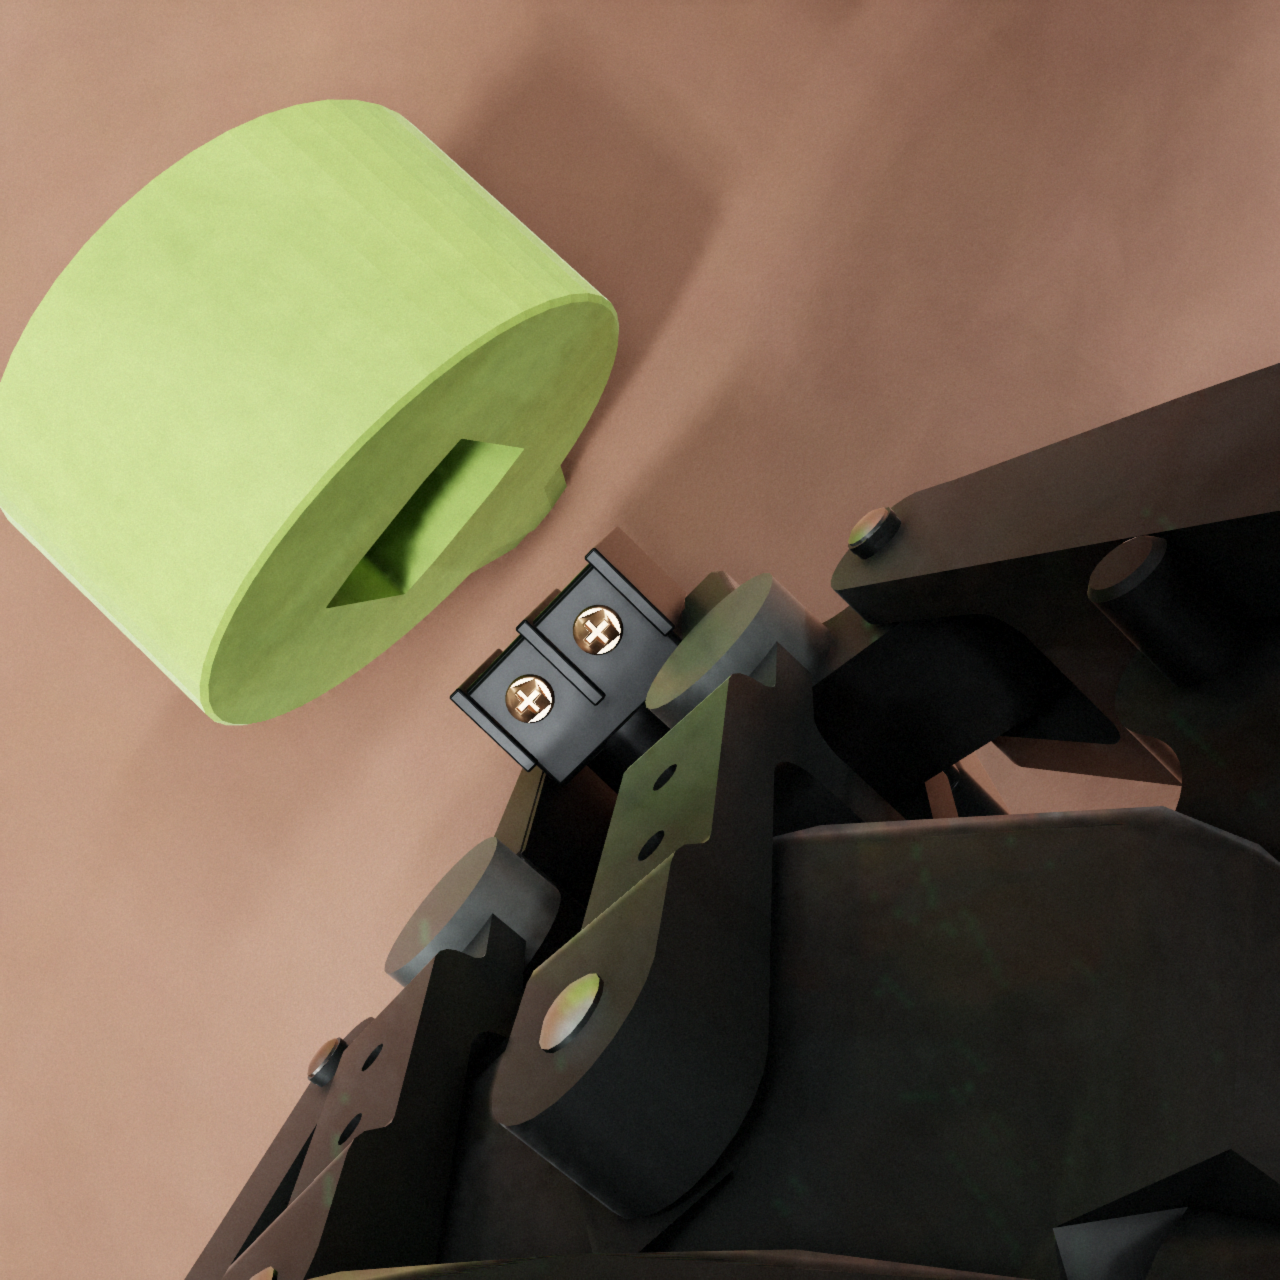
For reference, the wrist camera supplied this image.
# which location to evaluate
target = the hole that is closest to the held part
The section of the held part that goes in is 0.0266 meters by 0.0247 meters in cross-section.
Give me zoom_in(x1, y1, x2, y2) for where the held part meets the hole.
zoom_in(300, 240, 870, 810)
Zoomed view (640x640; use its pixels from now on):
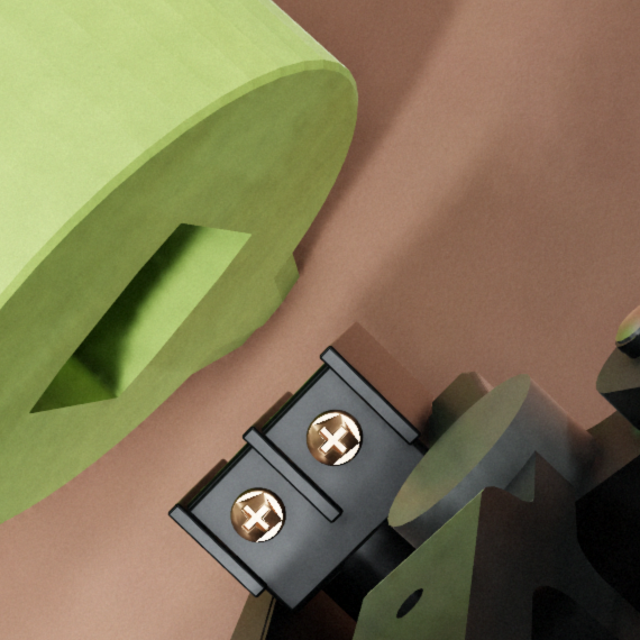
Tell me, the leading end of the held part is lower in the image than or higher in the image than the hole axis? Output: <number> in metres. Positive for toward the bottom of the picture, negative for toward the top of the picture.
-0.0017
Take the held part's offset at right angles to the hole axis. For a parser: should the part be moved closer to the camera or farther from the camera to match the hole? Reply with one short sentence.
It should be moved farther from the camera.
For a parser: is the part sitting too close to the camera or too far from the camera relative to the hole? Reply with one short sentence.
It is too close to the camera.
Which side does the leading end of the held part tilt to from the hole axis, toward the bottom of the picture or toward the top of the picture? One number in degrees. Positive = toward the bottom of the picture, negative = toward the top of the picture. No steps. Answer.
-1
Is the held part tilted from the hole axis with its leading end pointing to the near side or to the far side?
Near side
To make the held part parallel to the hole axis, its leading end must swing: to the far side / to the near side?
Far side
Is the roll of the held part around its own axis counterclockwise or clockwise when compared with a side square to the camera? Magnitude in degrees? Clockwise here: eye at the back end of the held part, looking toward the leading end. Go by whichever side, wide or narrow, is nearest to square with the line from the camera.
15 deg counterclockwise
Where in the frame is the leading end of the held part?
[266, 411]
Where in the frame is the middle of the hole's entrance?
[146, 318]
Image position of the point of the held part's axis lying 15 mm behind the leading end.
[358, 500]
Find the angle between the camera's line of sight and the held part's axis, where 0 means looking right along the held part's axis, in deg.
90
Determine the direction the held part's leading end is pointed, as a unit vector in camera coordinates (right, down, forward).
[-0.72, -0.69, -0.08]
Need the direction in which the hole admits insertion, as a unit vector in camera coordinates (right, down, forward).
[-0.73, -0.68, 0.08]
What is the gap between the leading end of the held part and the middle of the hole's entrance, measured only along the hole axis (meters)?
0.0195
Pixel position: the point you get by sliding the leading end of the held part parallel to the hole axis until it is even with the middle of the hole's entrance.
[147, 300]
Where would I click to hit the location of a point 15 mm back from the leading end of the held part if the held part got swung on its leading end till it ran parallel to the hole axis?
[359, 499]
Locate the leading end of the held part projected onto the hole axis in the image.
[261, 427]
